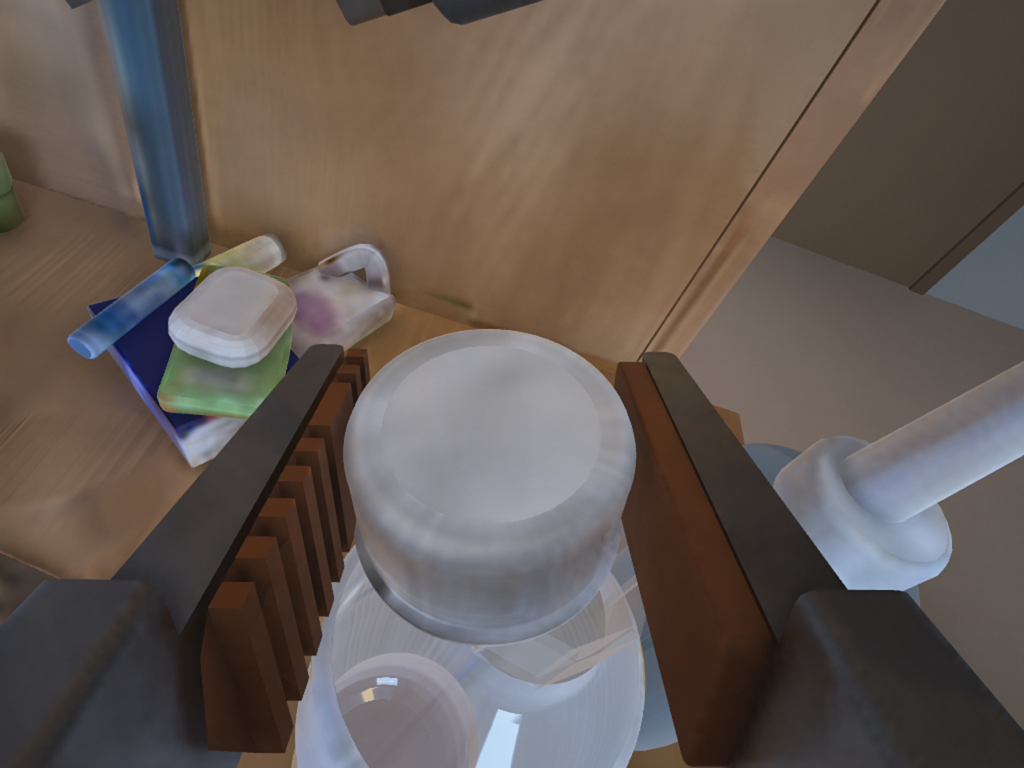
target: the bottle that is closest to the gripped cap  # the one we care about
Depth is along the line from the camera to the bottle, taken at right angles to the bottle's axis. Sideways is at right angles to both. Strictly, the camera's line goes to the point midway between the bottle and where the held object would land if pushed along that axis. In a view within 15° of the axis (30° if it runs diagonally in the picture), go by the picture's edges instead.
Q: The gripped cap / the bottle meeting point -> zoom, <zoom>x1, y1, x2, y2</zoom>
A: <zoom>230, 198, 800, 768</zoom>
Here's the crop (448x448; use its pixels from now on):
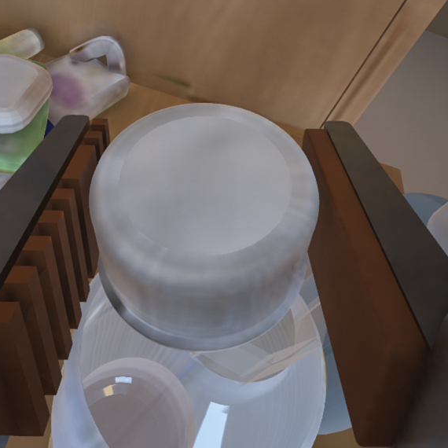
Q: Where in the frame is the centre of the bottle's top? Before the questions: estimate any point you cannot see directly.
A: (265, 282)
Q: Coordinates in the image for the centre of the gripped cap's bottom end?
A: (203, 245)
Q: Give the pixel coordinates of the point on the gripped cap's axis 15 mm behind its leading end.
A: (205, 186)
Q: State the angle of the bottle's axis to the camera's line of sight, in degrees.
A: 32°
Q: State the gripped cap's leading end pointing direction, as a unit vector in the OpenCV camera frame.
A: [-0.05, 0.65, 0.76]
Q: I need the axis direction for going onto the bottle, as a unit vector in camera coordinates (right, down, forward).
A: [-0.29, 0.62, 0.73]
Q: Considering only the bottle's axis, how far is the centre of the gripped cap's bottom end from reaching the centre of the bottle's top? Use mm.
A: 6.1 mm
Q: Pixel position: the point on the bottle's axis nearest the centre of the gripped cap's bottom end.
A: (280, 267)
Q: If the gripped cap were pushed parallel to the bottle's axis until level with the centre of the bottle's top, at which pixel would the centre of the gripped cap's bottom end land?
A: (193, 263)
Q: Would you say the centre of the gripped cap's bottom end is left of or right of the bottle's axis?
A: left
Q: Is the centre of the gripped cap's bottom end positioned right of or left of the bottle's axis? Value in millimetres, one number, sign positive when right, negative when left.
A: -11.0
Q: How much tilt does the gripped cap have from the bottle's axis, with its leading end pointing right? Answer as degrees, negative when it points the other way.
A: 12
